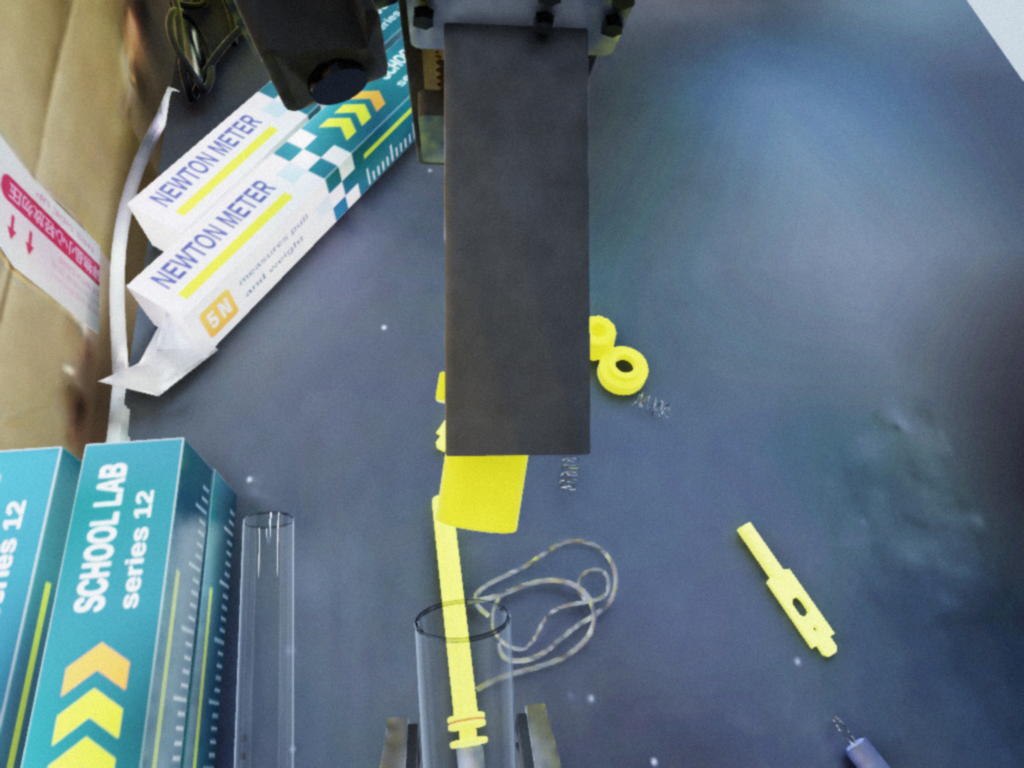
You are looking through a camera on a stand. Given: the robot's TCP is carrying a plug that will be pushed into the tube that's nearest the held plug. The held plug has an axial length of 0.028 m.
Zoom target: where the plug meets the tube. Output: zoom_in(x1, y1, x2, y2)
zoom_in(380, 430, 640, 690)
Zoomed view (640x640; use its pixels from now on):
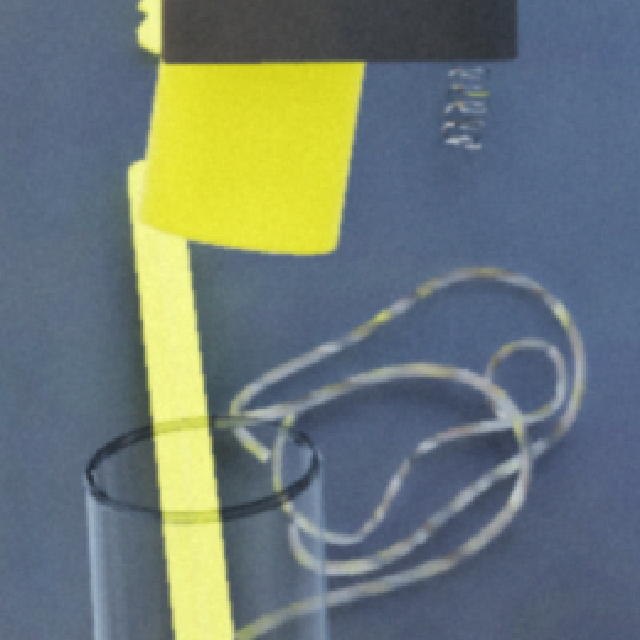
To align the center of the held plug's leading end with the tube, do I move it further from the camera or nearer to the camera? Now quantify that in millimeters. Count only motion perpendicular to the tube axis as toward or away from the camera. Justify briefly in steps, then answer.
Leading end at x=236, y=235, tube at x=203, y=461
Gap along the axis ≈ 17.8 mm
Pushed straight in, it lands at x=246, y=452
Its miss has a component of 5.9 px further from the camera
Scale that way ≈ 5.17 px/mm
Offset = 5.9 / 5.17 = 1.1 mm
=> 1.1 mm nearer
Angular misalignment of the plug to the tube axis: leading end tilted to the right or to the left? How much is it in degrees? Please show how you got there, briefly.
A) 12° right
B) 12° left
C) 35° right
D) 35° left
Leading end at x=236, y=235
10 mm back along its center line: x=255, y=110
If it were straight, that would be at x=230, y=112
The difference has a component of 25.4 px to the right
At about 12.59 px/mm, that's 25.4 / 12.59 = 2.0 mm
Its rear end leans asin(2.0 / 10) = 12° that way, so its leading end points to the left
=> B
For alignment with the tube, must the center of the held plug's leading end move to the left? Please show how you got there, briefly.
Leading end at x=236, y=235, tube at x=203, y=461
Gap along the axis ≈ 17.8 mm
Pushed straight in, it lands at x=246, y=452
Its miss has a component of 44.2 px to the right
Scale that way ≈ 12.54 px/mm
Offset = 44.2 / 12.54 = 3.5 mm
=> yes
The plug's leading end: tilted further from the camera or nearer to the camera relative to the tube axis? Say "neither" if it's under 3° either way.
nearer
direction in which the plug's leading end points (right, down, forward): [-0.15, 0.99, -0.09]
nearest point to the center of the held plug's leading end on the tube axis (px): x=191, y=242
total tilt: 15°
